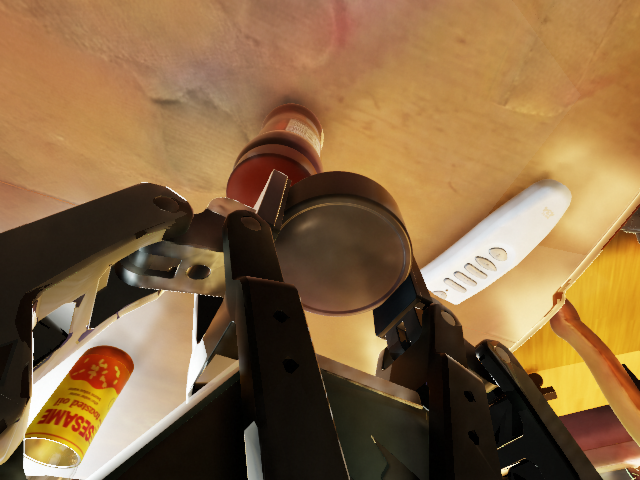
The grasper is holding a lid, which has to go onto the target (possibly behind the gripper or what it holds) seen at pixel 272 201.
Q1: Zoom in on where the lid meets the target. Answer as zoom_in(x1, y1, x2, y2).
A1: zoom_in(170, 0, 550, 380)
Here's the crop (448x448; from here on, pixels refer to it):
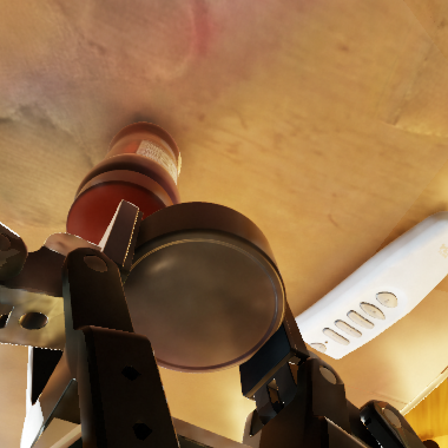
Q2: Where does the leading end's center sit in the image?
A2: (195, 275)
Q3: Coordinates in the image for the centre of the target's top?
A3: (120, 237)
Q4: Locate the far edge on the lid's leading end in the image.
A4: (184, 334)
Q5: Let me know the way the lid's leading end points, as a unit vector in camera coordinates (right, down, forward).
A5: [0.03, -0.55, 0.83]
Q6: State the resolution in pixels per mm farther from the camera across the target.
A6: 2.5
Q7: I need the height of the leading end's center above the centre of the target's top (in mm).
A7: 22 mm
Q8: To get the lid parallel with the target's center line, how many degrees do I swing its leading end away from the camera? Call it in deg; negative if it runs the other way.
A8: 1
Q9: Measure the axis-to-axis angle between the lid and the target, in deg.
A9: 2°
